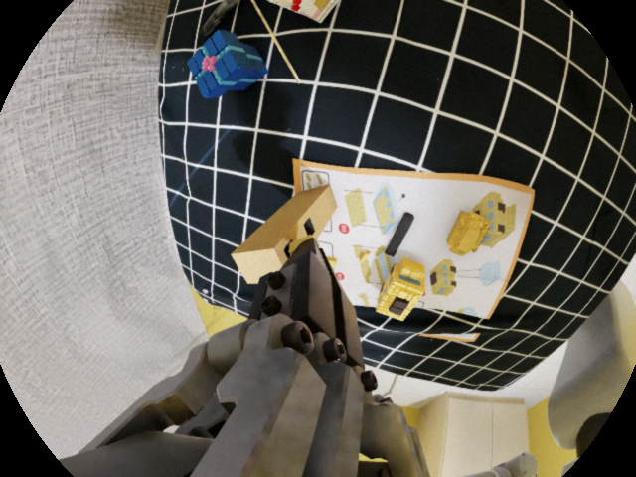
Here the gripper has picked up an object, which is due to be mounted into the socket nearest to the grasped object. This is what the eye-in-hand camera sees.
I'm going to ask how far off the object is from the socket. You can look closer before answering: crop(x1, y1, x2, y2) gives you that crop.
crop(240, 200, 340, 300)
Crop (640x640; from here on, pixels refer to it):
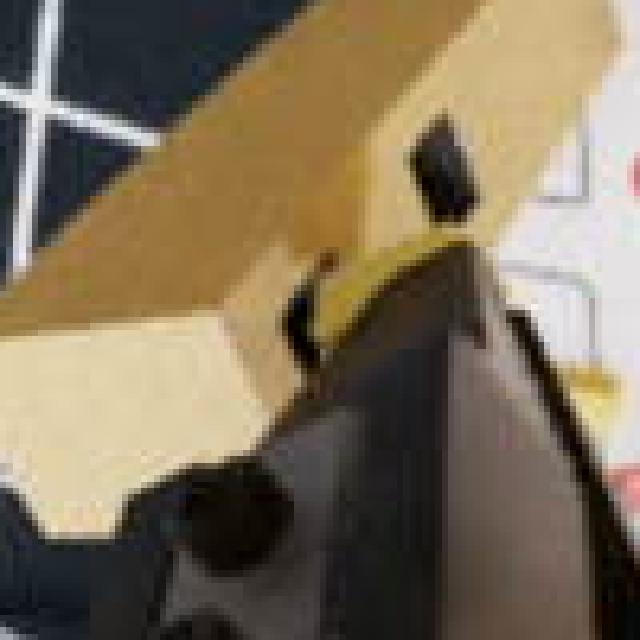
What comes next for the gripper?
Tilt the object's tail end 13.8° toward the bottom of the picture and 2.6° toward the viewer, pivoting on its leading end. Turn it 16.3° clockwise, as seen from its tail end. Shift the object 0.8 mm toward the top of the picture and 3.1 mm away from the viewer. Then guide it straight in.
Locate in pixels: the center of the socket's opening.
[328, 335]
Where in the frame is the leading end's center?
[344, 344]
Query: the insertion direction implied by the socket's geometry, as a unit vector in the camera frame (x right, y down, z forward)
[-0.89, 0.13, 0.44]
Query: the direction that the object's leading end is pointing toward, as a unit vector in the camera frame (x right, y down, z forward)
[-0.85, 0.36, 0.37]
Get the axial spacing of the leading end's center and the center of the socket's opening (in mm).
3.2 mm
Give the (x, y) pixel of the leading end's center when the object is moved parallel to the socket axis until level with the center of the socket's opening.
[308, 348]
